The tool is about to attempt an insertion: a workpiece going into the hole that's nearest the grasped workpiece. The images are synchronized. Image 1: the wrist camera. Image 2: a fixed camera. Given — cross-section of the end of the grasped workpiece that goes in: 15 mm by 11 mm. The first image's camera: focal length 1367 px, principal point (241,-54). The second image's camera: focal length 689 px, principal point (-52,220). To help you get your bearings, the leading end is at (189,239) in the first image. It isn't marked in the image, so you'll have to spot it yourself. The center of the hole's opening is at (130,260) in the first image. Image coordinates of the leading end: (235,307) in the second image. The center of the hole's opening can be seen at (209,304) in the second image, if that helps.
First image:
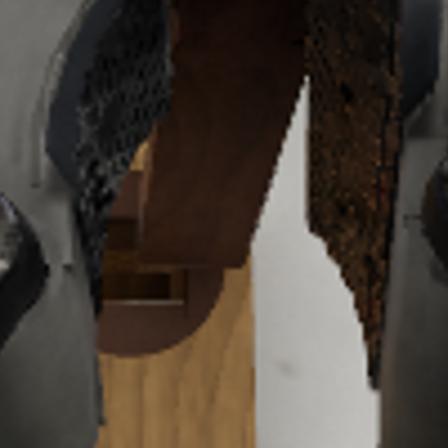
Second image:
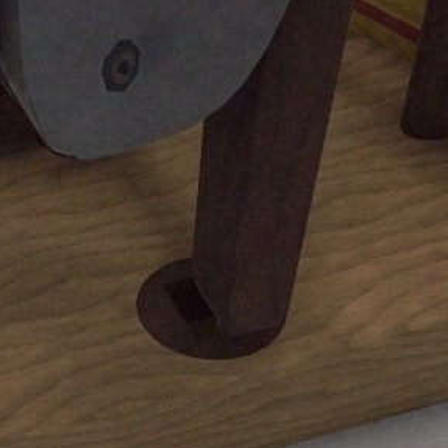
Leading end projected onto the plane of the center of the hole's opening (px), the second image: (233,331)
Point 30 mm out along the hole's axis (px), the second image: (211,185)
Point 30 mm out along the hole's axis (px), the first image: (142,187)
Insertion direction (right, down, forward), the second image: [0.22, 0.76, 0.61]
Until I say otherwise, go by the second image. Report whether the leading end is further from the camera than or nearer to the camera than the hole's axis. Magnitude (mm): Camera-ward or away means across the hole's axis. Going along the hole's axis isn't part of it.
6.5 mm nearer
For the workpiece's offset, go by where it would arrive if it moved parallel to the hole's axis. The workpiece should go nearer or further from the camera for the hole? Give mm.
Further, 6.5 mm.
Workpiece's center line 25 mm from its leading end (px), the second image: (250,199)
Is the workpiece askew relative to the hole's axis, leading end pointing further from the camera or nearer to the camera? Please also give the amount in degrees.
2° nearer
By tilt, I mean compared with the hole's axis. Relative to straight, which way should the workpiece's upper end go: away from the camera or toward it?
Its upper end should go toward the camera.
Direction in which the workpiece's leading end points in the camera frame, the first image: [-0.12, 0.56, 0.82]
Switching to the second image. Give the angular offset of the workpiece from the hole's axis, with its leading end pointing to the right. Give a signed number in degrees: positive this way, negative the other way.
-3
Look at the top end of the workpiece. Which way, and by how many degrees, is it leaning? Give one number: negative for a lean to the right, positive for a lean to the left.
-3°
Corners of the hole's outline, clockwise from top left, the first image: (78,218), (185,222), (184,302), (73,299)
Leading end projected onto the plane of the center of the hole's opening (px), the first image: (185,253)
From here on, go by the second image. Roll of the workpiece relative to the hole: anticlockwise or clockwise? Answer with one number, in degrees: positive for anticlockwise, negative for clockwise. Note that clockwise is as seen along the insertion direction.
-1
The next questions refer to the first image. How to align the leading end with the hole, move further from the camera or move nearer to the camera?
Nearer
